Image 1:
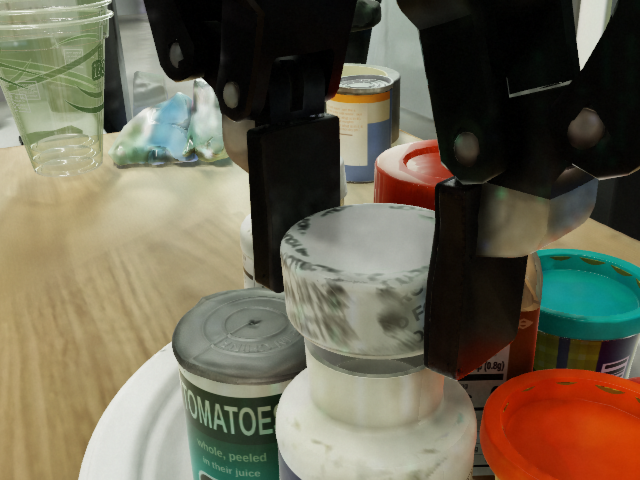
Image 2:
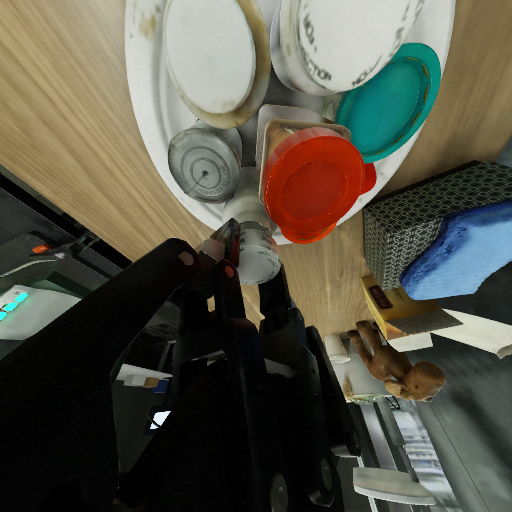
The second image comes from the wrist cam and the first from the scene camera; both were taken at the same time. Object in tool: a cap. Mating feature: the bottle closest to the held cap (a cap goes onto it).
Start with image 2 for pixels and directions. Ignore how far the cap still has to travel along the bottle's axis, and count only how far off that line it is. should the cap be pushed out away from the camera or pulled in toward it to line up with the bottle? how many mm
pulled in toward the camera, 3 mm
